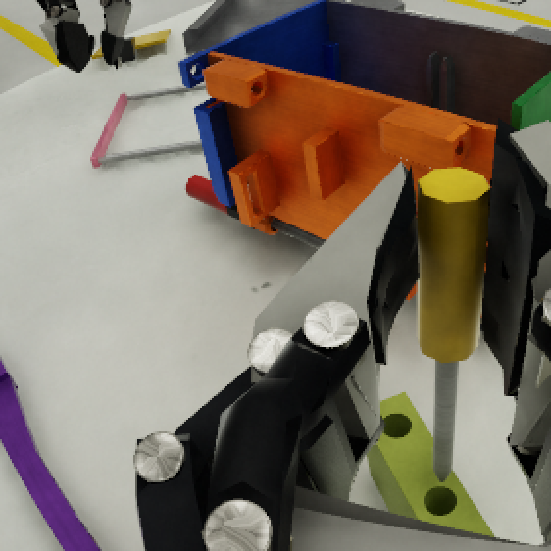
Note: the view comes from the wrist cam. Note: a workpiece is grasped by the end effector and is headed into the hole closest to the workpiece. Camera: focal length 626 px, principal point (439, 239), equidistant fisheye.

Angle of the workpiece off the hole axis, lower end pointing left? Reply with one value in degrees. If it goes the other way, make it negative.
1

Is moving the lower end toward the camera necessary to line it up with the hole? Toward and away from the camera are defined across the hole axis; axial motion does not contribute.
Yes

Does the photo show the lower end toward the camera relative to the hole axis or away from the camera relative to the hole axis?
Away

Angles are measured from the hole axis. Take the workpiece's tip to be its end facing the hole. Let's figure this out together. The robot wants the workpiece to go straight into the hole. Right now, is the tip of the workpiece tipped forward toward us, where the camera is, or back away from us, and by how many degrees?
Forward toward us, 5 degrees.

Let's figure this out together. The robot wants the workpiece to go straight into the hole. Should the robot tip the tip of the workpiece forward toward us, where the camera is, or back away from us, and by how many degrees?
Back away from us, 5 degrees.
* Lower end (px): (442, 480)
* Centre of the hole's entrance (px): (440, 500)
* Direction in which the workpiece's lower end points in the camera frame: [-0.02, 0.83, 0.56]
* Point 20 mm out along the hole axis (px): (440, 469)
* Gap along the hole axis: 2 mm
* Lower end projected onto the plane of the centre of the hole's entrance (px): (442, 482)
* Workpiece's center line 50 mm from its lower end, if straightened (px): (441, 384)
